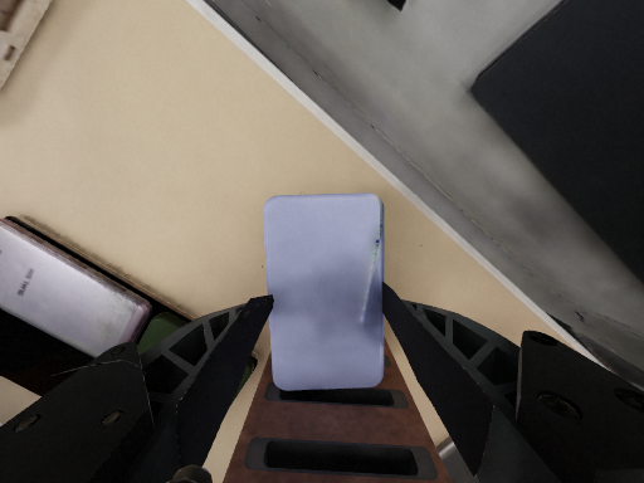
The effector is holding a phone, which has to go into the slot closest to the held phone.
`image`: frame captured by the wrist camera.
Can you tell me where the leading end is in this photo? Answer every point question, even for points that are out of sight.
[328, 385]
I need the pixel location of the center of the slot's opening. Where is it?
[336, 394]
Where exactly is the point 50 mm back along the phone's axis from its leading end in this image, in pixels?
[326, 306]
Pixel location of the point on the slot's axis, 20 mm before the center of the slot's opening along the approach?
[338, 364]
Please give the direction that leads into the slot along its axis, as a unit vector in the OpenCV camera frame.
[-0.06, 0.98, 0.17]
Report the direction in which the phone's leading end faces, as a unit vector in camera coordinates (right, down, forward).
[0.03, 0.99, 0.11]
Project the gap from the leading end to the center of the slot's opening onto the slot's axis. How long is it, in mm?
2.3 mm
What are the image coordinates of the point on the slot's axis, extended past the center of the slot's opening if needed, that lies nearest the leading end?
[336, 391]
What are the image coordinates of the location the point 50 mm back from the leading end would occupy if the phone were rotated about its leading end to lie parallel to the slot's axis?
[333, 308]
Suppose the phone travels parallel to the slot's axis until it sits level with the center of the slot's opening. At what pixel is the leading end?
[328, 388]
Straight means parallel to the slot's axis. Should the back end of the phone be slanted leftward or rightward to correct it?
It should be slanted rightward.
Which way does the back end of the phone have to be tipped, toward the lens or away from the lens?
Toward the lens
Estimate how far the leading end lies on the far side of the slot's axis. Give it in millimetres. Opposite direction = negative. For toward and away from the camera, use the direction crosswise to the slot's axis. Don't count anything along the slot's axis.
3.6
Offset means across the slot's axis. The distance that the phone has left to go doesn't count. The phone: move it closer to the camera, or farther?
Closer
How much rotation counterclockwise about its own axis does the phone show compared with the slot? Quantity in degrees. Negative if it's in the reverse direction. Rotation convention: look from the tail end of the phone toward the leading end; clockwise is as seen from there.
1
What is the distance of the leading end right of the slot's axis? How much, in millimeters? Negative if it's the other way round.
-5.1
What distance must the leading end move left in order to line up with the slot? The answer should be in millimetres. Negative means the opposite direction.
-5.1
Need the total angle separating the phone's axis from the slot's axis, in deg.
6 degrees
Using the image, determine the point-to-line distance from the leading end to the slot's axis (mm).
6.2 mm
